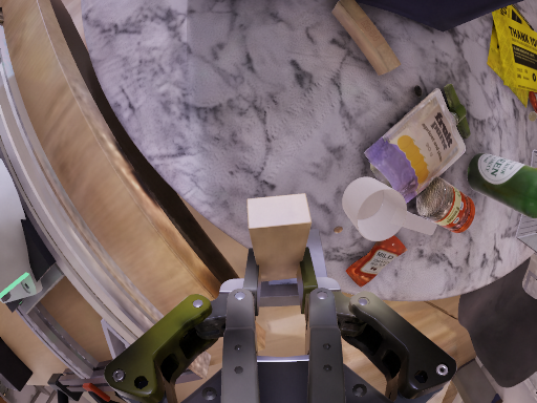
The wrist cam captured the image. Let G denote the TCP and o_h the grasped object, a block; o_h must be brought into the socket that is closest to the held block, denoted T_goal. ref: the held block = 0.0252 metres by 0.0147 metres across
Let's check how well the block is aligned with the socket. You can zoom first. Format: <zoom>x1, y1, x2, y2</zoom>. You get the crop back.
<zoom>160, 130, 380, 350</zoom>
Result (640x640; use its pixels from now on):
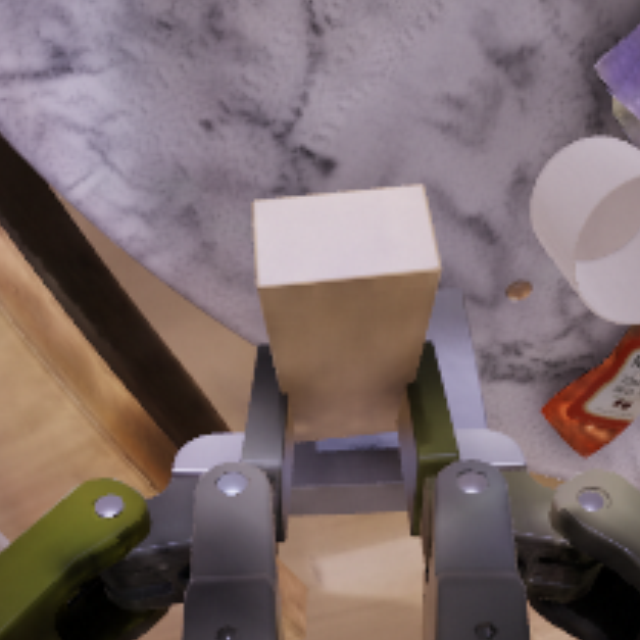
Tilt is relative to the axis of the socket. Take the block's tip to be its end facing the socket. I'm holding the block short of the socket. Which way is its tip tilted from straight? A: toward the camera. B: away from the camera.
B
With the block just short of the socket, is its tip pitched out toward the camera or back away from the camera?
Back away from the camera
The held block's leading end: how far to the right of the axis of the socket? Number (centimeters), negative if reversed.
-0.55
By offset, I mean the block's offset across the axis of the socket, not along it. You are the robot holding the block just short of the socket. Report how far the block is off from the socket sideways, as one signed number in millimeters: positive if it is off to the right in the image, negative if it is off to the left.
-5.5 mm
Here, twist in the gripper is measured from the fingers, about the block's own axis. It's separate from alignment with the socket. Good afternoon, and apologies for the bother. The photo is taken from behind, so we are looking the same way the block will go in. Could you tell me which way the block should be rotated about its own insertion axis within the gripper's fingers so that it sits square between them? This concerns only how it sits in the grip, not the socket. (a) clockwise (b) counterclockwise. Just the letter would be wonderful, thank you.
a
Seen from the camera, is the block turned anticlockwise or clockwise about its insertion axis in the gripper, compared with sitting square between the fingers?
Anticlockwise
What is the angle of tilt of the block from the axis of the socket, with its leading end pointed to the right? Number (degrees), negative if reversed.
-1
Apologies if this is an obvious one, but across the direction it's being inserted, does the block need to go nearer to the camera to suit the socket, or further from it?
further
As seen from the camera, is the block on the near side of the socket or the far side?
near
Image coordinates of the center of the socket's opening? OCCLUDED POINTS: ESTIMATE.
[367, 421]
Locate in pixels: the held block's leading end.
[344, 407]
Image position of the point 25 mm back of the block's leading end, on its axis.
[344, 368]
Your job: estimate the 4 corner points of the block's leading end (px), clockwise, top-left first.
[287, 383], [393, 372], [402, 431], [292, 443]
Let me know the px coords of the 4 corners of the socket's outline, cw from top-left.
[313, 397], [417, 392], [423, 445], [314, 451]
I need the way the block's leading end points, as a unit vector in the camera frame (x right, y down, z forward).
[0.04, 0.57, 0.82]
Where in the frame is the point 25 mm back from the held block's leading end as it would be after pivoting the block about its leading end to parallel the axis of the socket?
[342, 345]
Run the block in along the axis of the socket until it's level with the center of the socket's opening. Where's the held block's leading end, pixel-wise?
[345, 428]
